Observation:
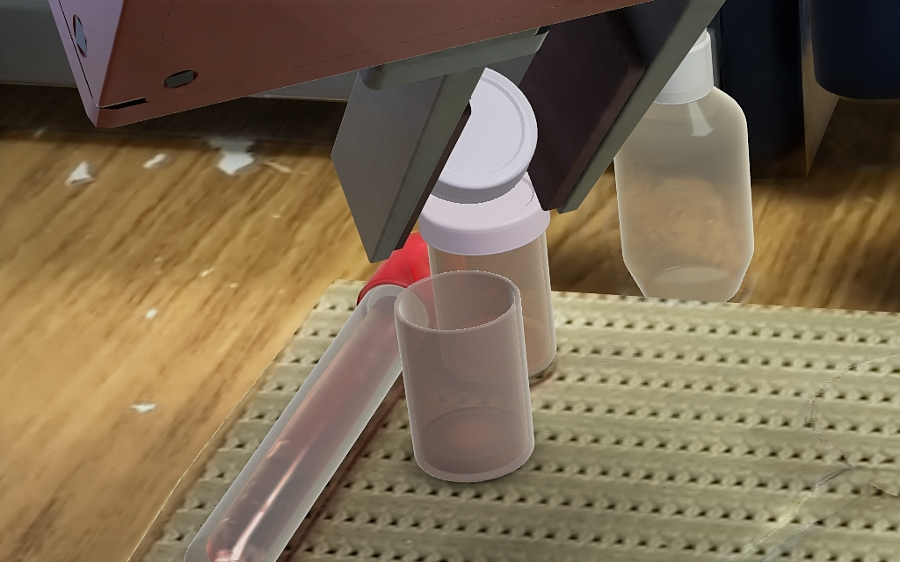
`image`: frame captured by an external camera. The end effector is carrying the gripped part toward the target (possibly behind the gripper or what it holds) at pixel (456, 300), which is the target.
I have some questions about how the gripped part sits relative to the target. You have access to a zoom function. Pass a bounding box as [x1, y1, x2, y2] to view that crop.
[340, 0, 690, 350]
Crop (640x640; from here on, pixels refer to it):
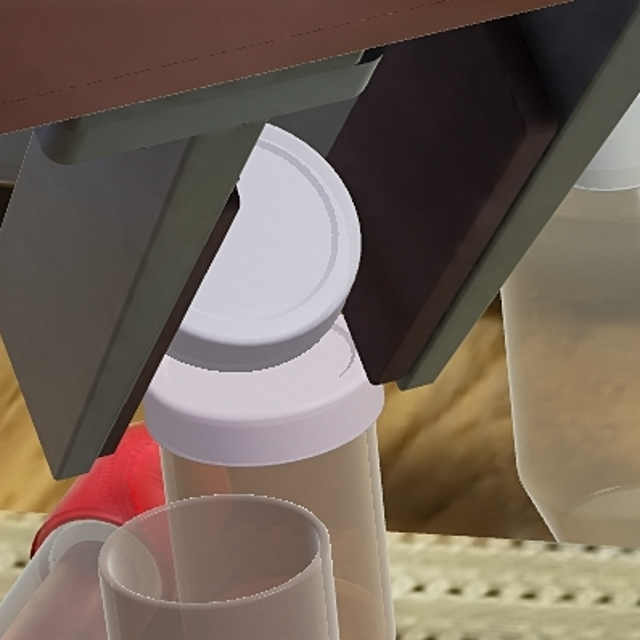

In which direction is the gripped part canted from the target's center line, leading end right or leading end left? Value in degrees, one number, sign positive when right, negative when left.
-15

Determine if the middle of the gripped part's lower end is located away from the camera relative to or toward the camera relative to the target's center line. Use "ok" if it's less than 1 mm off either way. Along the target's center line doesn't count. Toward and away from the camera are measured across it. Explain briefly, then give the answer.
Leading end at (221, 256), target at (213, 548)
Gap along the axis ≈ 27.7 mm
Pushed straight on, it lands at (252, 525)
Its miss has a component of 18.2 px away from the camera
Scale that way ≈ 5.21 px/mm
Offset = 18.2 / 5.21 = 3.5 mm
=> away

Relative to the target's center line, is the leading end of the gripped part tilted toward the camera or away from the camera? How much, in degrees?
away, 37°

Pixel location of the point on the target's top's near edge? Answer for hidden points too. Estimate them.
(219, 605)

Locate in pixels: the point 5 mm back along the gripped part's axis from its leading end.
(232, 230)

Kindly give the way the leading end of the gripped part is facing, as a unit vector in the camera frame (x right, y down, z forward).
[-0.20, 0.43, 0.88]
